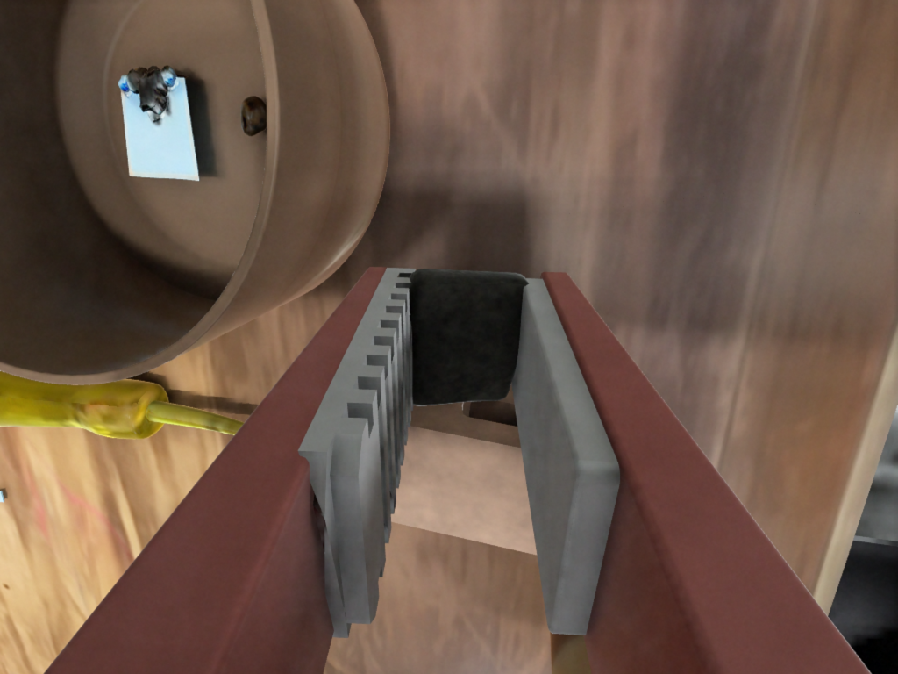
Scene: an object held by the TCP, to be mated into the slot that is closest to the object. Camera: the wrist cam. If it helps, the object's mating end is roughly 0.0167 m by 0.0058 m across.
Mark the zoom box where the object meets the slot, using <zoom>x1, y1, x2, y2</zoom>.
<zoom>250, 180, 660, 590</zoom>
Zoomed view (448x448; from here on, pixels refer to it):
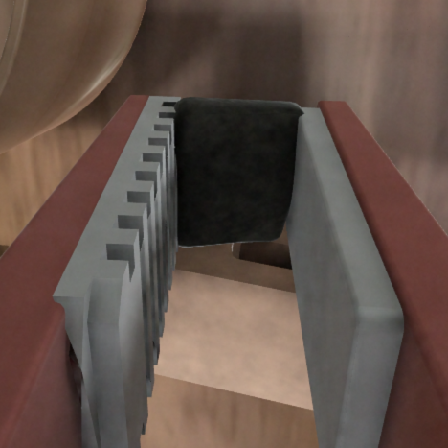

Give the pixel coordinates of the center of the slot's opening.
(281, 255)

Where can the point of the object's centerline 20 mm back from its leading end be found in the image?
(243, 113)

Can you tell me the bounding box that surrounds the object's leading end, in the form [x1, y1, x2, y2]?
[172, 227, 280, 254]

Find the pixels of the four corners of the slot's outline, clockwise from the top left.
(234, 234), (332, 253), (331, 277), (228, 257)

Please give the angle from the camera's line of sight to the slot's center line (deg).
52°

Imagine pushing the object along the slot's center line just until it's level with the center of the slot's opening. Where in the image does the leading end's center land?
(220, 295)

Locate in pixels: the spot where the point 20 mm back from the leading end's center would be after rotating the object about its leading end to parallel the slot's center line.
(241, 111)

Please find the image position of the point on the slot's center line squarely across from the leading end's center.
(290, 203)

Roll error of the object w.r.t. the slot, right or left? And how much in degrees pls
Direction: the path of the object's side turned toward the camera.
right, 20°

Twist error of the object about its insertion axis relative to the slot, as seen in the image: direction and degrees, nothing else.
counterclockwise 20°

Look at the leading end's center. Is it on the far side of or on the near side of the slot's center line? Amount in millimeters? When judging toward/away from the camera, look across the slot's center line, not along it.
near side, 12 mm

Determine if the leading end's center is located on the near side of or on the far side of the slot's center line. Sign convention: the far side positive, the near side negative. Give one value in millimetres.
-12

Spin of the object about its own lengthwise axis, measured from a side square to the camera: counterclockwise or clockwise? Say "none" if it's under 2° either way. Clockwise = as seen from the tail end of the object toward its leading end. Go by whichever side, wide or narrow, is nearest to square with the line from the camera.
counterclockwise

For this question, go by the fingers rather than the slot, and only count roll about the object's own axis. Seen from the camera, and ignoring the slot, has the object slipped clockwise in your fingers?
No

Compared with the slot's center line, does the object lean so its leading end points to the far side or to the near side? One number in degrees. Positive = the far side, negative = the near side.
1

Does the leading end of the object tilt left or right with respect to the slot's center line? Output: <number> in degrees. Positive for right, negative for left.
-1

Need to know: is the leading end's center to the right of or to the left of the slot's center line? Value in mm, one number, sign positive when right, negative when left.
-9

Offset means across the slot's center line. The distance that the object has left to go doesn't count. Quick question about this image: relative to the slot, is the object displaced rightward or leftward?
It's displaced leftward.
